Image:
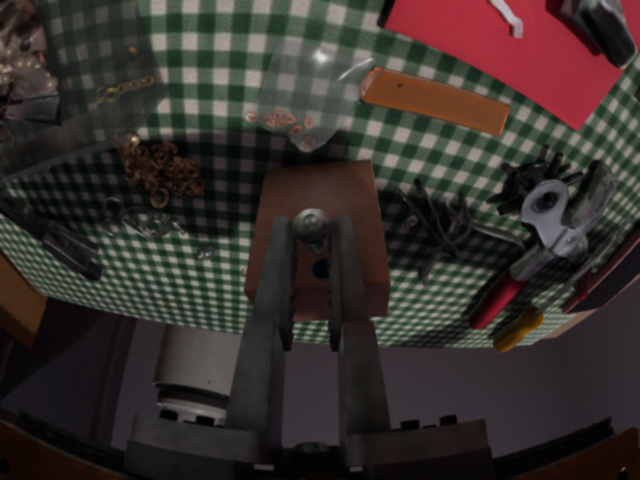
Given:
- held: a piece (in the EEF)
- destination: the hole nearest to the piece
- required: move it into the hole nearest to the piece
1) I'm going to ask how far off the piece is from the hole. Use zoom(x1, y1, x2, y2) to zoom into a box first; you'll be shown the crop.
zoom(250, 190, 380, 320)
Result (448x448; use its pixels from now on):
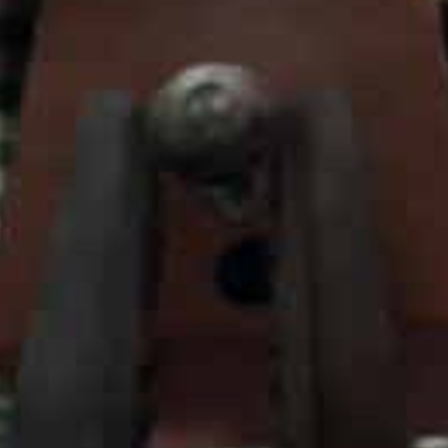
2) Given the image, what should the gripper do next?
Swing the piece's back end 9 degrees away from the camera, pivoting on its leading end. Then push it straight in.
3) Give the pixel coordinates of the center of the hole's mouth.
[253, 271]
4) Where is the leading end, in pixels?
[232, 190]
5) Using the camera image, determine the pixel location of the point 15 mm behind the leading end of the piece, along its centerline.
[208, 107]
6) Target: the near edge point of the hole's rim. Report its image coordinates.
[260, 302]
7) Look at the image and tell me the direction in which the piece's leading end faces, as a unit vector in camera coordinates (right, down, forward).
[0.13, 0.49, 0.86]
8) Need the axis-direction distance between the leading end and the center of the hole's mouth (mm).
14.8 mm
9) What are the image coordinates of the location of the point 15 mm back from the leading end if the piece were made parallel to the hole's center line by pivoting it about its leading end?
[209, 87]
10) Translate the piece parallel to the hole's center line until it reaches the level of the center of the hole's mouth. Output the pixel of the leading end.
[251, 273]
